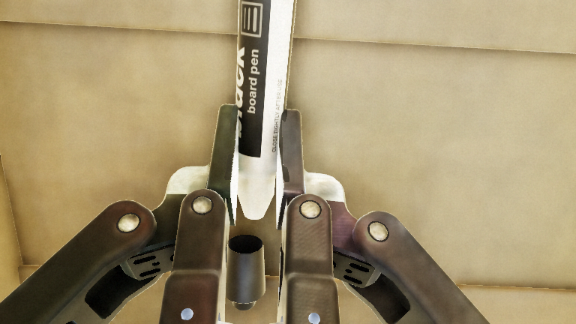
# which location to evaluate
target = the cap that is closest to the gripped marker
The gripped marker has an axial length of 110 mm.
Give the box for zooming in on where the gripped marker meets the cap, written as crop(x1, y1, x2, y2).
crop(170, 100, 360, 290)
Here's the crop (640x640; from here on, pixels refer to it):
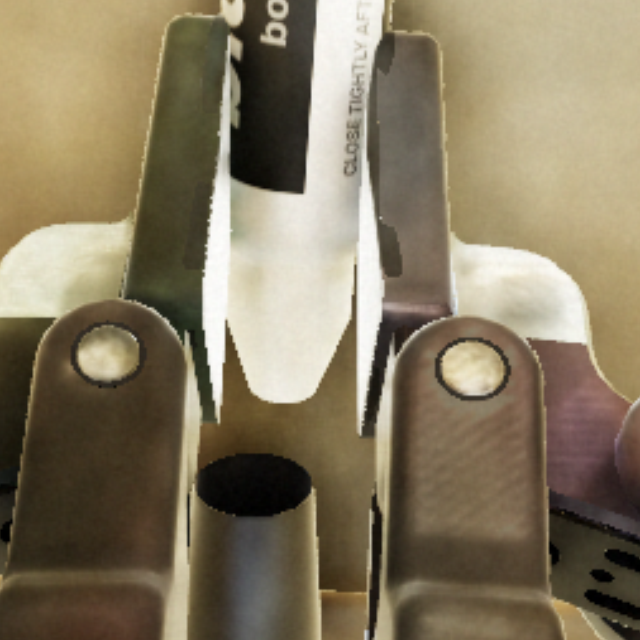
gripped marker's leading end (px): (282, 384)
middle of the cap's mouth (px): (253, 486)
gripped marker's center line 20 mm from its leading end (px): (292, 232)
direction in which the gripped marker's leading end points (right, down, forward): [-0.09, 0.91, 0.41]
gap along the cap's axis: 15.3 mm
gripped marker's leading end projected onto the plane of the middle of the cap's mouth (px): (279, 495)
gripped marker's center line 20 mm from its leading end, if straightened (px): (288, 227)
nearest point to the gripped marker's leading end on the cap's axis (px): (256, 375)
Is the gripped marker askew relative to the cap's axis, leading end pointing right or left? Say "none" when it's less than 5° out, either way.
none
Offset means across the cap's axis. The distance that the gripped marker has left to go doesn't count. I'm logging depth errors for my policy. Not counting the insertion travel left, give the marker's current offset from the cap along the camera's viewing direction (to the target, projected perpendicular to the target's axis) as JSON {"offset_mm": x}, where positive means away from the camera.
{"offset_mm": -2.1}
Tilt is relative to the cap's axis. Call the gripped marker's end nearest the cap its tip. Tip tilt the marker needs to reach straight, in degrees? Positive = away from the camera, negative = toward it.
-4.4°
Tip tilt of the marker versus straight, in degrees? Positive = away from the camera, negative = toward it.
+4.4°
